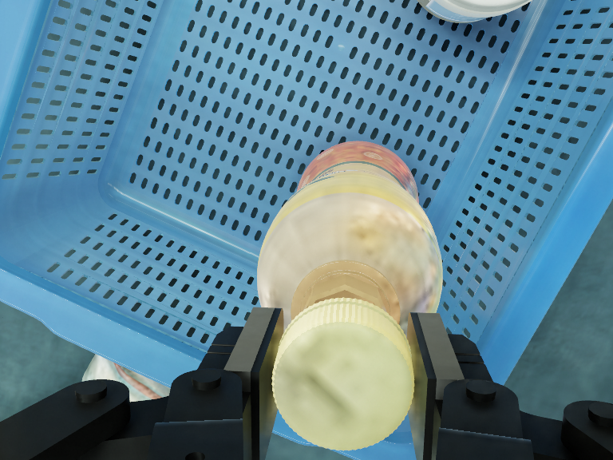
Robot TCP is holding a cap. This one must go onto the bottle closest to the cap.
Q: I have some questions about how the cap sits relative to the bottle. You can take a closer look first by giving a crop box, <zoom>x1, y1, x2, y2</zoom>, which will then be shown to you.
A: <zoom>190, 180, 460, 450</zoom>
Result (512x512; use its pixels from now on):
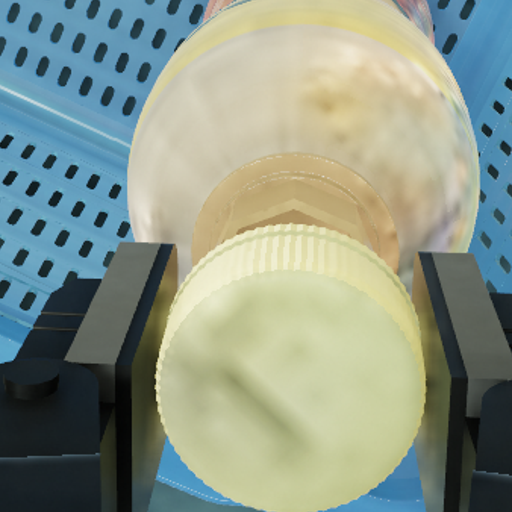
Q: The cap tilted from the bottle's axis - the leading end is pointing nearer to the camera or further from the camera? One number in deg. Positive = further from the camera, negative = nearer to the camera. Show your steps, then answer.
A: Leading end at (292, 344)
10 mm back along its center line: (291, 380)
If it were straight, that would be at (290, 381)
The difference has a component of 1.3 px nearer to the camera
At about 8.31 px/mm, that's 1.3 / 8.31 = 0.2 mm
Its rear end leans asin(0.2 / 10) = 1° that way, so its leading end points further from the camera
Final answer: 1
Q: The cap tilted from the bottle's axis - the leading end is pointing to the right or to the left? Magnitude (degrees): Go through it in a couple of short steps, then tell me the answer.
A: Leading end at (292, 344)
10 mm back along its center line: (291, 380)
If it were straight, that would be at (290, 381)
The difference has a component of 1.0 px to the right
At about 8.99 px/mm, that's 1.0 / 8.99 = 0.1 mm
Its rear end leans asin(0.1 / 10) = 1° that way, so its leading end points to the left
Final answer: Left, 1°
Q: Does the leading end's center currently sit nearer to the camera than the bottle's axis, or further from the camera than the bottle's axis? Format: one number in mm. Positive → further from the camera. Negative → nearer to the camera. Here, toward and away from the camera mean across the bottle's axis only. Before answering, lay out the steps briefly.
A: Leading end at (292, 344), bottle at (291, 283)
Gap along the axis ≈ 30.3 mm
Pushed straight on, it lands at (297, 258)
Its miss has a component of 25.5 px nearer to the camera
Scale that way ≈ 6.6 px/mm
Offset = 25.5 / 6.6 = 3.9 mm
Final answer: -3.9
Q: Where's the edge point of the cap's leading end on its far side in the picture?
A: (285, 462)
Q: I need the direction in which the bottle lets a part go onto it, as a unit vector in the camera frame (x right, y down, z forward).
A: [0.08, -0.22, 0.97]
